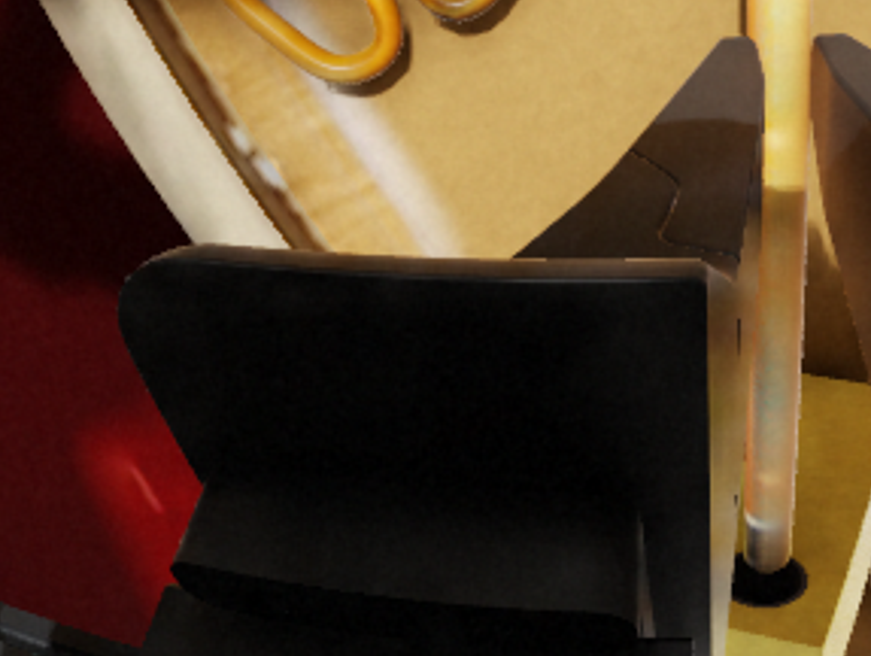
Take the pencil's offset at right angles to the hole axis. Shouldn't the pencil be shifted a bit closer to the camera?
Yes
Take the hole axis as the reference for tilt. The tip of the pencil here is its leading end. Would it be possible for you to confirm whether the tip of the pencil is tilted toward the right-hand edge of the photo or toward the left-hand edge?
It is tilted toward the right-hand edge.
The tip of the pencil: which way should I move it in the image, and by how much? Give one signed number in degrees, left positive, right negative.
2.7°
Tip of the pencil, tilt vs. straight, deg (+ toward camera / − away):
-8.8°
